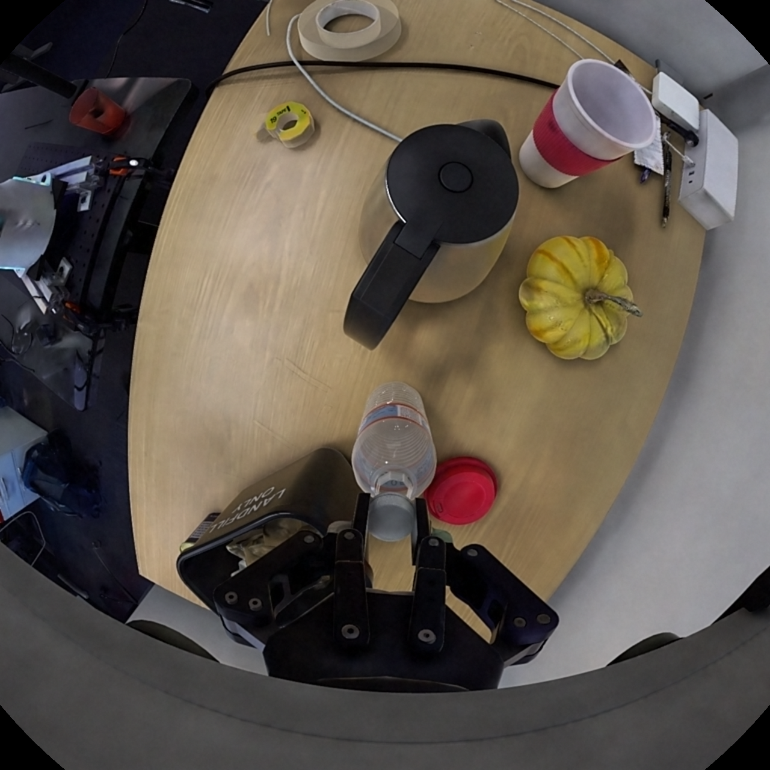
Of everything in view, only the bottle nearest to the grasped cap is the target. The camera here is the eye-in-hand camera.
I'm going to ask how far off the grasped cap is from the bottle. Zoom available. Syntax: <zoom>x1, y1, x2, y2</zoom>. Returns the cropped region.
<zoom>320, 440, 420, 540</zoom>
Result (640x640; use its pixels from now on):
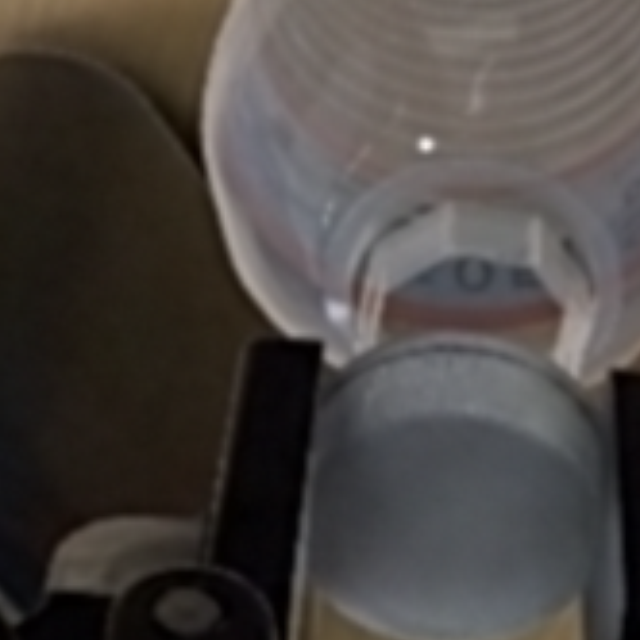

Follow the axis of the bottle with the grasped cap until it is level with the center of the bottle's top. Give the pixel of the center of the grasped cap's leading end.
(455, 367)

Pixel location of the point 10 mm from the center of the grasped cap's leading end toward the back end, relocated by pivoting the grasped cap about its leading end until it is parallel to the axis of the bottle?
(451, 520)

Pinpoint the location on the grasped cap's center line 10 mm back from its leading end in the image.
(450, 522)

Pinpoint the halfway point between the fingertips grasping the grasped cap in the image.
(455, 435)

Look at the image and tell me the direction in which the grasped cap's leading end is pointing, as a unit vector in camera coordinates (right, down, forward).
[0.04, -0.25, 0.97]

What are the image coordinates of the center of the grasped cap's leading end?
(453, 458)

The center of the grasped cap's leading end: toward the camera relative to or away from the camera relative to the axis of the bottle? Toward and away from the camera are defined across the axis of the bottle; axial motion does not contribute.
Away

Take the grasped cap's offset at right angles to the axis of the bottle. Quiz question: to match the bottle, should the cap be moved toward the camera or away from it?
Toward it

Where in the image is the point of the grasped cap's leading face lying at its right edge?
(609, 461)

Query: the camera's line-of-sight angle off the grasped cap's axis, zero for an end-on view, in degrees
35°

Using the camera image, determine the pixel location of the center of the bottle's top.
(472, 343)

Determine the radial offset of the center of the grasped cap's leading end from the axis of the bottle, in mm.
3 mm
